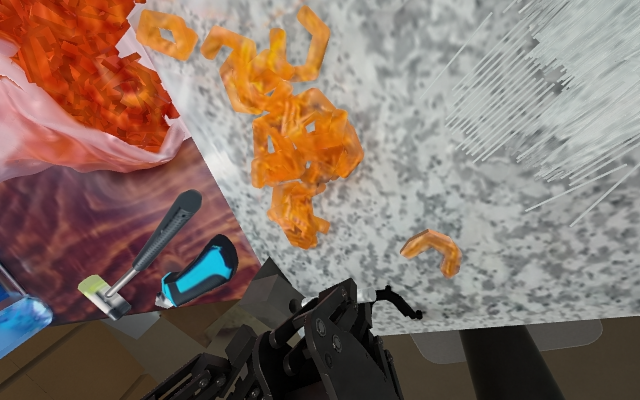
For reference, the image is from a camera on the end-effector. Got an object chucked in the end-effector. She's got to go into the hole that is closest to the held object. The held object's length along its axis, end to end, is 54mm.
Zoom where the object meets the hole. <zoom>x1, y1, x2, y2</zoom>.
<zoom>250, 250, 350, 350</zoom>
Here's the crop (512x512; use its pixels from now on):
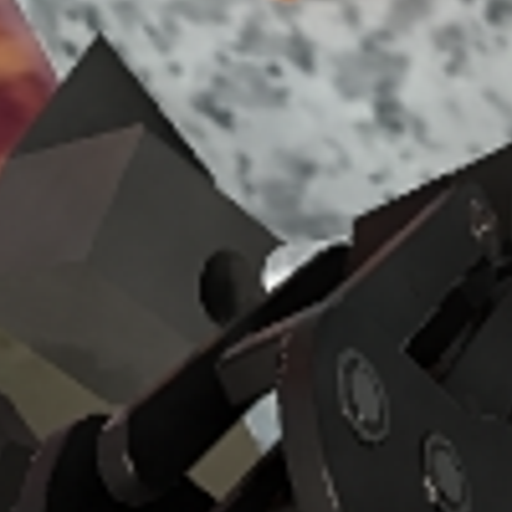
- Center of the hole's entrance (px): x=227, y=288
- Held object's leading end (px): x=284, y=278
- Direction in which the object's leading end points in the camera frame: [-0.75, 0.34, 0.57]
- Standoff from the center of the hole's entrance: 5 mm
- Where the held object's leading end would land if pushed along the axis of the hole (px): x=258, y=282
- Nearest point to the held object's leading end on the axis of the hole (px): x=253, y=284

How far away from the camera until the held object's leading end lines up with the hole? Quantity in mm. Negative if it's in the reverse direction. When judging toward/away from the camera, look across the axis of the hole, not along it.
-6

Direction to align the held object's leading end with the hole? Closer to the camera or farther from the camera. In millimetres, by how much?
6 mm closer

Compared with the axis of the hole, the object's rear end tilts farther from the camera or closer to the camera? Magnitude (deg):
Can't tell exactly from this view: probably between 6 degrees closer and 26 degrees farther. I'd look again from closer, or from another side.

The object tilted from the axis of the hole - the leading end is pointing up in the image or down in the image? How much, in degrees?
Unclear from this view: somewhere between 10 degrees up and 22 degrees down. A closer look or another angle would help.
